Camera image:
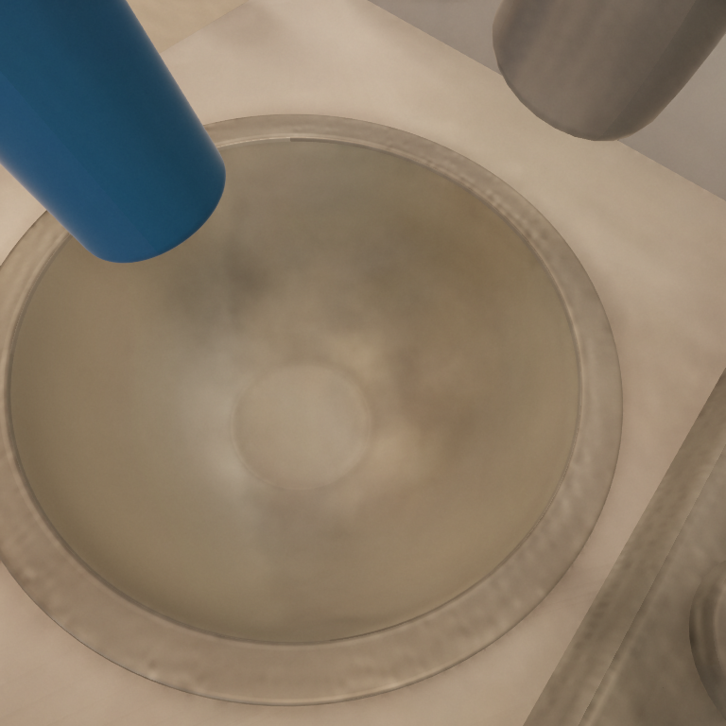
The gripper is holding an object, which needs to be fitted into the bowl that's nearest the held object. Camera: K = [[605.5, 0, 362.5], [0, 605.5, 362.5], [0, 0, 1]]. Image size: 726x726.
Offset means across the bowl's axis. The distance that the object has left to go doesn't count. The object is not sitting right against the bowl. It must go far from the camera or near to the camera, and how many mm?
Near to the camera, by 11.5 mm.
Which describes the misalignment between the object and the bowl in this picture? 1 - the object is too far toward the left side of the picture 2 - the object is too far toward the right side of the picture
1
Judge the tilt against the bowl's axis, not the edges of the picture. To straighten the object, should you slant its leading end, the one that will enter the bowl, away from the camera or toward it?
away
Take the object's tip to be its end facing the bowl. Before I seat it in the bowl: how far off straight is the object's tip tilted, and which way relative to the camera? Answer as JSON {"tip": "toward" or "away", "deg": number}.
{"tip": "toward", "deg": 9.0}
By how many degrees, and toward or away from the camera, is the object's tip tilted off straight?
9.0 degrees, toward the camera.
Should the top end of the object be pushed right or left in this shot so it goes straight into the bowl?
Right.
